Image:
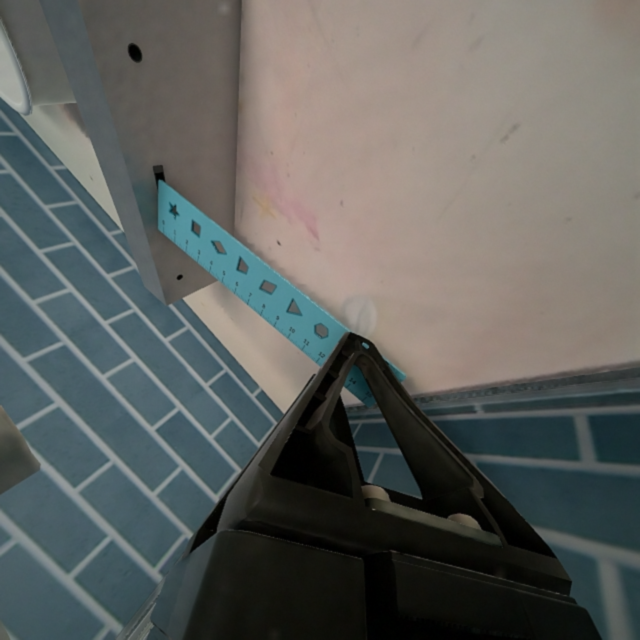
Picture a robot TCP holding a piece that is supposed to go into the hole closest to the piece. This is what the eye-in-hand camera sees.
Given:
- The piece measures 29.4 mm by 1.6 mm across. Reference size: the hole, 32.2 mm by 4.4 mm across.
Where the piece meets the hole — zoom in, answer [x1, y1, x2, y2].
[90, 120, 320, 350]
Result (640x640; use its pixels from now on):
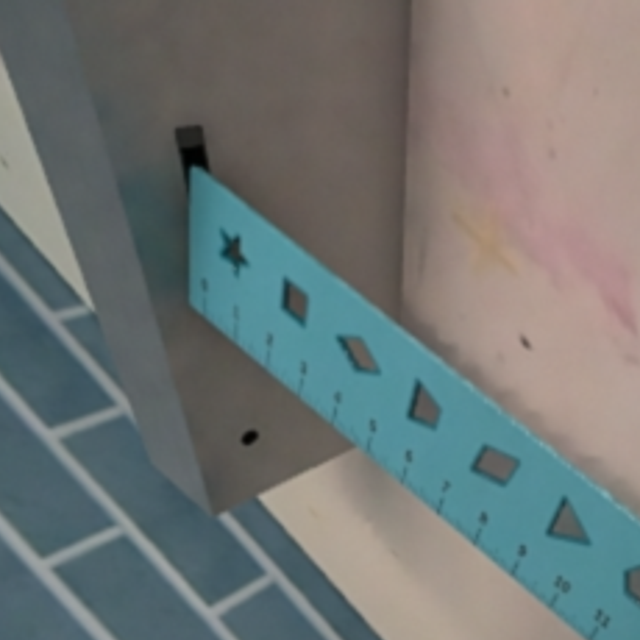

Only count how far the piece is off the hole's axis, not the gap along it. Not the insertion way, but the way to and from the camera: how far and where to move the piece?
2.2 mm farther from the camera

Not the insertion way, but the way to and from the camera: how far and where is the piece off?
2.2 mm too close to the camera

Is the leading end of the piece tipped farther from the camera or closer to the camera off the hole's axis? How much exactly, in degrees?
closer, 1°

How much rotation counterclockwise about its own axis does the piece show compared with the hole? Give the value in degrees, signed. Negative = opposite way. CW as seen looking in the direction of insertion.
-12

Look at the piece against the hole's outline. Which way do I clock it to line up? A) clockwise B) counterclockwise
B

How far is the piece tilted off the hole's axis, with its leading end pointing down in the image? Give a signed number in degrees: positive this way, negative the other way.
-1

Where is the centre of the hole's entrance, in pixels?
(208, 228)

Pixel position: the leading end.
(193, 238)

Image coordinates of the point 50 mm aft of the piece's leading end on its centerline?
(364, 380)

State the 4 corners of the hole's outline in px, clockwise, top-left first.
(180, 147), (203, 145), (230, 294), (212, 299)

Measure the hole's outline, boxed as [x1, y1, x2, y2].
[180, 145, 230, 299]

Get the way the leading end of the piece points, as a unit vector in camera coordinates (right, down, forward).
[-0.77, -0.62, 0.15]

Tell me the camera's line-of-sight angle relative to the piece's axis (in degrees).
41°

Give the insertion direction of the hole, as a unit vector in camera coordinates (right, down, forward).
[-0.77, -0.61, 0.17]

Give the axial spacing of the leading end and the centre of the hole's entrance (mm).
1.5 mm

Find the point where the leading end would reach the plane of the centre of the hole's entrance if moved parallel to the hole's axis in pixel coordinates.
(188, 235)

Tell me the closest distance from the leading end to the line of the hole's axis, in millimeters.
4.2 mm

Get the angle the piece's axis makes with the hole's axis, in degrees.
1°
